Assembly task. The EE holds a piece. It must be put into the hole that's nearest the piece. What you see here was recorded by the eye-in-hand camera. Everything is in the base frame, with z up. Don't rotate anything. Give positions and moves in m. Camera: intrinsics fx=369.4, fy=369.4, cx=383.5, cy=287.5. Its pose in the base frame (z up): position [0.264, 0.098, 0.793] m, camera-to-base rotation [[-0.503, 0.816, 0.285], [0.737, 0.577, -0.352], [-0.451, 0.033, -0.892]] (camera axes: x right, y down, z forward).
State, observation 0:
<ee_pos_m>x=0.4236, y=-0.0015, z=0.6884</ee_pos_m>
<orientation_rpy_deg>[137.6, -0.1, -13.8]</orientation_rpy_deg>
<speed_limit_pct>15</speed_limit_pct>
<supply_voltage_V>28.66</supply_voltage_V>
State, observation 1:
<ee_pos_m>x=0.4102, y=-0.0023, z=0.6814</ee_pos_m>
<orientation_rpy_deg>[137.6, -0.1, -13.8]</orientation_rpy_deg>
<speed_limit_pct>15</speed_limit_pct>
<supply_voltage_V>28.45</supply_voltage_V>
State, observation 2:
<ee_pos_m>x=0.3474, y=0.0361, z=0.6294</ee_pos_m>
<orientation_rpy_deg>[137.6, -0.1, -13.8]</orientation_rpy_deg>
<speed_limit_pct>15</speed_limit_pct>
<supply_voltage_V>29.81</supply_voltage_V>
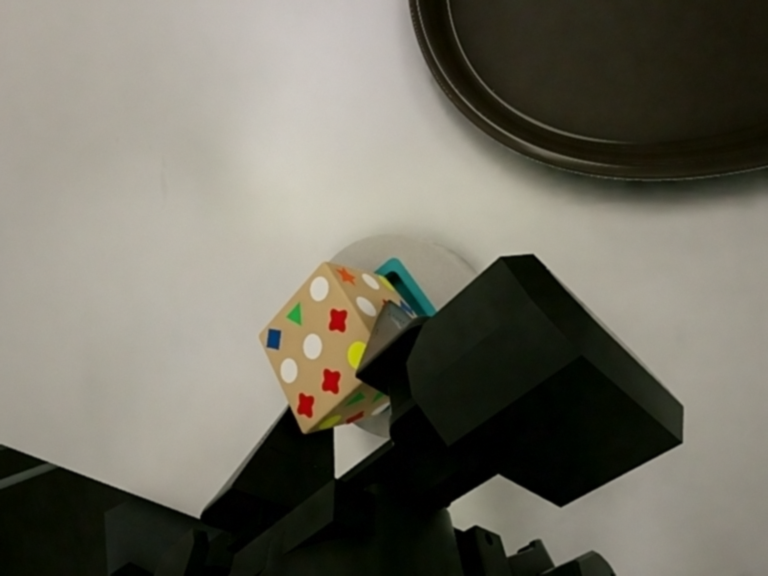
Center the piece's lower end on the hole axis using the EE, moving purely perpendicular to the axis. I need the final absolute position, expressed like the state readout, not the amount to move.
x=0.3455, y=0.0332, z=0.6294
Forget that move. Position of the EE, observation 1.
x=0.4102, y=-0.0023, z=0.6814
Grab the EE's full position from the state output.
x=0.3474, y=0.0361, z=0.6294
